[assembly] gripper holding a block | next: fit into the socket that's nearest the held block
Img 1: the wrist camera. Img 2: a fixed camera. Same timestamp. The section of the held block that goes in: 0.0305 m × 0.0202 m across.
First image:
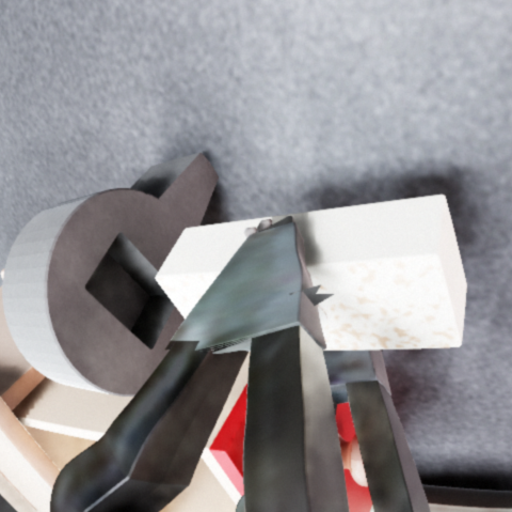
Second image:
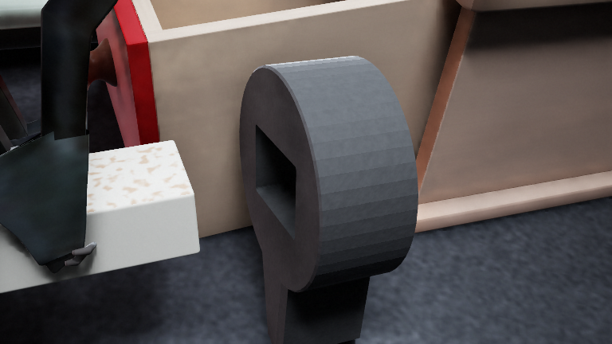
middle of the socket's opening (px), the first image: (135,292)
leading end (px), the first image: (195,289)
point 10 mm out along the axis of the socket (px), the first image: (156,291)
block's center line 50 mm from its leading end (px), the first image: (360,279)
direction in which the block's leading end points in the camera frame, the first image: [-0.86, 0.11, 0.50]
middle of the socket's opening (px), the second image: (274,179)
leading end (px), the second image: (187,194)
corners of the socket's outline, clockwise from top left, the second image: (255,123), (296,167), (294,240), (255,190)
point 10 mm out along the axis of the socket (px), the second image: (242,185)
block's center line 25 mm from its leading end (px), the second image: (96,210)
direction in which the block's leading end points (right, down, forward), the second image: [0.95, -0.17, 0.27]
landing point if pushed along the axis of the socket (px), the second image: (273,180)
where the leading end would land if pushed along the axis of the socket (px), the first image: (137,291)

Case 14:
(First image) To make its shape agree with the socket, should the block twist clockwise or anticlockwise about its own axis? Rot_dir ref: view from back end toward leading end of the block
anticlockwise

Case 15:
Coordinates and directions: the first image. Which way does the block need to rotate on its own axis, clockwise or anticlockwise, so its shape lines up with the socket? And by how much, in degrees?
anticlockwise, 4.7°

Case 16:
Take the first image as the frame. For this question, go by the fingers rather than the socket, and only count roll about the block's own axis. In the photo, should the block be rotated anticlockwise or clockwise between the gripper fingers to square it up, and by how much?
It should be rotated 20.5° anticlockwise between the fingers.

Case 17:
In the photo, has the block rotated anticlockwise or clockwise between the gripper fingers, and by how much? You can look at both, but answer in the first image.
It has rotated 20.5° clockwise between the fingers.

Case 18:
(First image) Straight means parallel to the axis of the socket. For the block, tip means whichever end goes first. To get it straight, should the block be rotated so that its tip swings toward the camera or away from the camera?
Away from the camera

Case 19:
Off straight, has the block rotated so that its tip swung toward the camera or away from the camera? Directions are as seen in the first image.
Toward the camera

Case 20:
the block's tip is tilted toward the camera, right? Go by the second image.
yes

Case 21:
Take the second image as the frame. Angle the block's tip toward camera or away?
away
